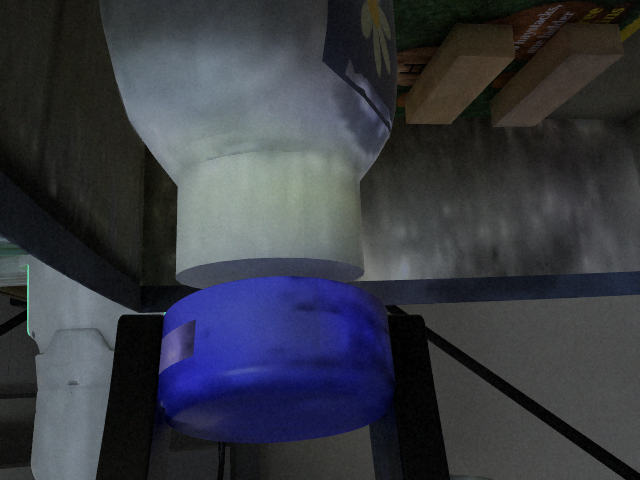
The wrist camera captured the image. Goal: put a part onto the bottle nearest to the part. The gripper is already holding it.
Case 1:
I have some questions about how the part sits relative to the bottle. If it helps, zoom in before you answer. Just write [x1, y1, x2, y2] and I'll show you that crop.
[60, 110, 430, 480]
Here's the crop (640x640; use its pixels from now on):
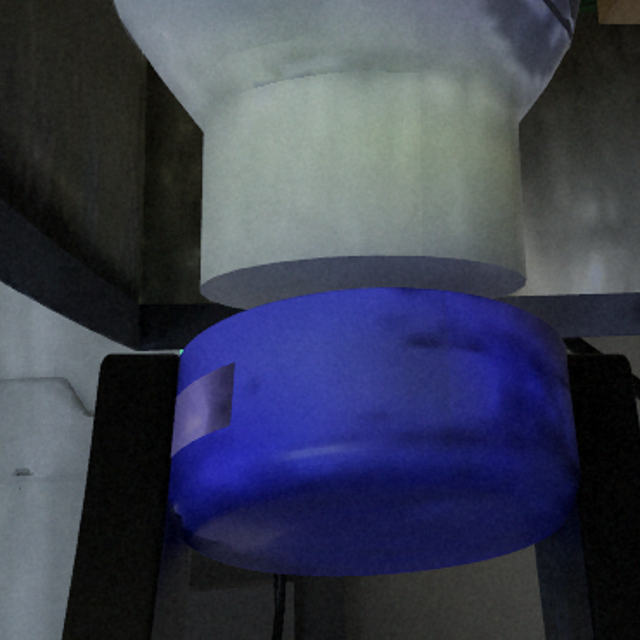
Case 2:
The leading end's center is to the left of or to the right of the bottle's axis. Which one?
Right
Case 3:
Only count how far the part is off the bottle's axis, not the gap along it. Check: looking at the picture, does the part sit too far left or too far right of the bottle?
Too far right
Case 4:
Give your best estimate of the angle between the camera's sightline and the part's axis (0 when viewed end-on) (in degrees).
67
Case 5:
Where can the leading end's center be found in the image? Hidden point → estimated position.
(373, 368)
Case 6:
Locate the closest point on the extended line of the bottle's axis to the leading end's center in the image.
(367, 374)
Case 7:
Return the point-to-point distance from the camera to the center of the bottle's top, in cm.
11.4 cm
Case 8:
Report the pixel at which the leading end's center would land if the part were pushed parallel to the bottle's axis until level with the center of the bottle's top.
(371, 278)
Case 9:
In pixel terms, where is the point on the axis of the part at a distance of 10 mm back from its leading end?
(376, 461)
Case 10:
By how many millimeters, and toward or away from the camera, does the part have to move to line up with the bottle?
6.6 mm away from the camera.
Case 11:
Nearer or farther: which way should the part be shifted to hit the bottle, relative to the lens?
Farther
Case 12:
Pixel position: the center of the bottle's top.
(365, 290)
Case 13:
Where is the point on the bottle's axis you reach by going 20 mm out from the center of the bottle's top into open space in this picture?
(370, 472)
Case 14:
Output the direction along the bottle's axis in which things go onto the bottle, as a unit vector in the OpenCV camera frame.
[-0.04, -0.97, 0.24]
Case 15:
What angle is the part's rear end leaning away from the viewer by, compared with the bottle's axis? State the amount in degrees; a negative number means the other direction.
-17
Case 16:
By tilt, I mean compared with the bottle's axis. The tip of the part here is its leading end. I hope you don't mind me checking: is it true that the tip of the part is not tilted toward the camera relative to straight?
Yes
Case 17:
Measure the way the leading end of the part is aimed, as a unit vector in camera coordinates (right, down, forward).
[-0.06, -0.86, 0.51]
